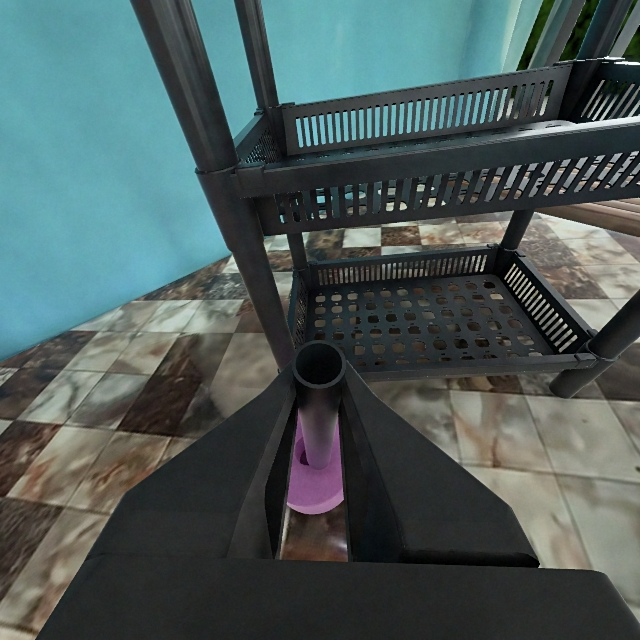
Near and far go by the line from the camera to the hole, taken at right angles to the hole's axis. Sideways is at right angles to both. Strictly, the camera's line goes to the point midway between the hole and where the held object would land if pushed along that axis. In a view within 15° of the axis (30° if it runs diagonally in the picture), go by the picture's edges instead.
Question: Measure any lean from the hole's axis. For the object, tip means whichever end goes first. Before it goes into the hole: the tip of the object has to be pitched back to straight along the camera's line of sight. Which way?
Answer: Toward the lens
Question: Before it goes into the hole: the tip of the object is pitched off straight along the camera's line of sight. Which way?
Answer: Away from the lens
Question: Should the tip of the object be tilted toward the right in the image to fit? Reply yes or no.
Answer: yes
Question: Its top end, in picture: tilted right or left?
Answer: right
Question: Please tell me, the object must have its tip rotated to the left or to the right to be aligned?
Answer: To the right.
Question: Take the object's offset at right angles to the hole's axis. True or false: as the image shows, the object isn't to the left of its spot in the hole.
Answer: True
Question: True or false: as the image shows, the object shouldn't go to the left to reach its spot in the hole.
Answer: False
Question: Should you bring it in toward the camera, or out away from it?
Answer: Out away from it
